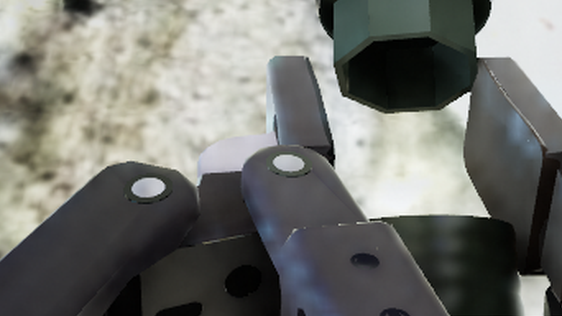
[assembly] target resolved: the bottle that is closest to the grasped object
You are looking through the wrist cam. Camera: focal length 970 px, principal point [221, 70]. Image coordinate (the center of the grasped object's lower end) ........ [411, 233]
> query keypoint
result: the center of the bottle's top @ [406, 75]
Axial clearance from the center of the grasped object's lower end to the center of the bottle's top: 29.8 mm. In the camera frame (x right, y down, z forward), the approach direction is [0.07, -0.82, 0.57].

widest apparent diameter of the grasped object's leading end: 204 px
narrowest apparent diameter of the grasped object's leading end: 35 px
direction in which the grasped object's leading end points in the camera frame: [-0.01, -0.94, 0.34]
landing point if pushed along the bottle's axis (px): [405, 76]
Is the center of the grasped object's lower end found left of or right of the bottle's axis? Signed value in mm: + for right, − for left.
-0.2
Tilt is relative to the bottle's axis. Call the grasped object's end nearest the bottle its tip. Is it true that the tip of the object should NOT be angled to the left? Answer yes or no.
yes
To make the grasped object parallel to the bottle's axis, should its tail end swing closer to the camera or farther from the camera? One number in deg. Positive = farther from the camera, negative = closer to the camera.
-15.5
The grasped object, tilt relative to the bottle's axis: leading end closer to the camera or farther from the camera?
closer
